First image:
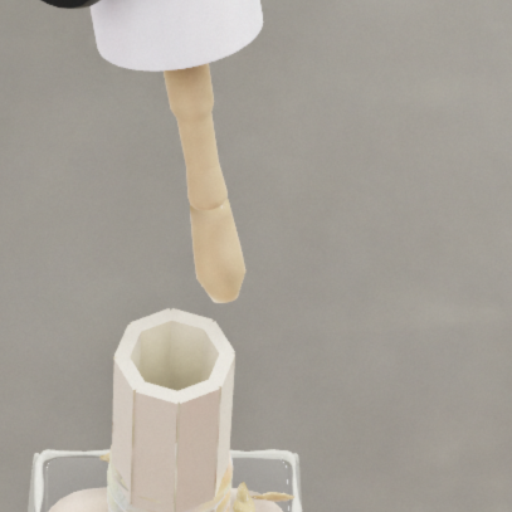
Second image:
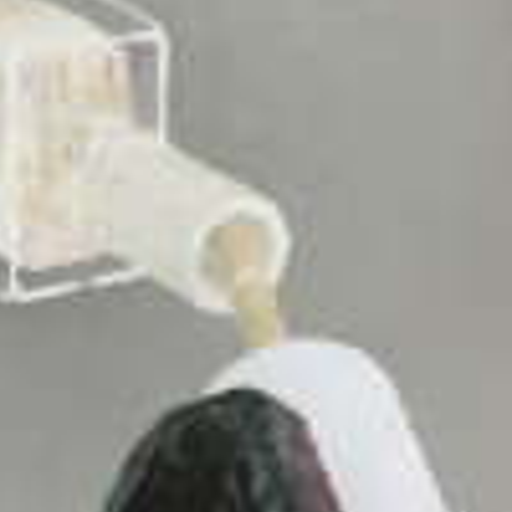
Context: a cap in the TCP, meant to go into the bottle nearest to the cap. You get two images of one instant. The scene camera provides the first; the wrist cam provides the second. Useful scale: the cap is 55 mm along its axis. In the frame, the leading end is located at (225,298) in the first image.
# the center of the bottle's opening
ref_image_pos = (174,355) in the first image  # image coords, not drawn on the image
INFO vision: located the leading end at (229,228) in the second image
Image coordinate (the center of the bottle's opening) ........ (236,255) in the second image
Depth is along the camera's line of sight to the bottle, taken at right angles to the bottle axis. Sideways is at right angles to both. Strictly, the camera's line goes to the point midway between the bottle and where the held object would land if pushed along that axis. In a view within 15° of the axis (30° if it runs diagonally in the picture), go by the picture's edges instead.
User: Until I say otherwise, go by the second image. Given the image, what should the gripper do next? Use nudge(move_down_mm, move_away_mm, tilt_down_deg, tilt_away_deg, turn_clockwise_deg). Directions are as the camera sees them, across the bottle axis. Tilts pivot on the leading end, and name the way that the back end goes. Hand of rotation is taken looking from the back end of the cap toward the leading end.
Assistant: nudge(1.7, 5.6, -21, 13, 0)
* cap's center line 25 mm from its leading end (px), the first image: (183,55)
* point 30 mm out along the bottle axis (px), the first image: (183,141)
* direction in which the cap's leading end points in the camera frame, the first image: [0.17, 0.87, 0.46]
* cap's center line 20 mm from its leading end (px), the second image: (275,367)
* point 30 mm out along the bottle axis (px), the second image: (460,390)
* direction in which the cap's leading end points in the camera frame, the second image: [-0.13, -0.46, 0.88]
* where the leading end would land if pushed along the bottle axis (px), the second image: (203,212)
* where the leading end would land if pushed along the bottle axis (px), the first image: (223,325)
